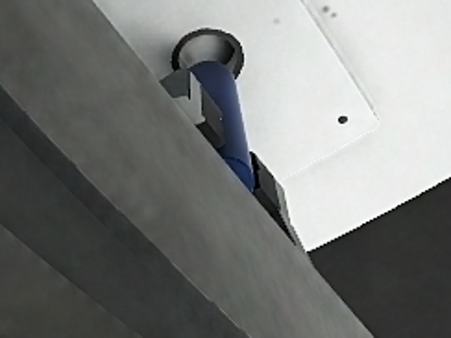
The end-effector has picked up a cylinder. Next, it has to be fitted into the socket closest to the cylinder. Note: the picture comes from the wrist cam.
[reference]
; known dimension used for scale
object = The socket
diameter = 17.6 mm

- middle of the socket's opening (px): (207, 60)
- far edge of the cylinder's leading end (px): (210, 108)
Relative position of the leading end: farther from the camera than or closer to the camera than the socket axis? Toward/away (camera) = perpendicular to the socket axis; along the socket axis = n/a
farther
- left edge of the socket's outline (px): (178, 62)
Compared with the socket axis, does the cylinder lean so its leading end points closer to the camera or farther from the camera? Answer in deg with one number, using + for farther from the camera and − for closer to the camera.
5
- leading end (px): (208, 84)
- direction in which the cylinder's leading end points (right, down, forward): [-0.01, -0.39, 0.92]
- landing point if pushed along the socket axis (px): (207, 73)
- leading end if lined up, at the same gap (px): (208, 70)
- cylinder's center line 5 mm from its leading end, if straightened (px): (208, 93)
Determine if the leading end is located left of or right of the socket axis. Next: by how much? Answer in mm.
left, 1 mm
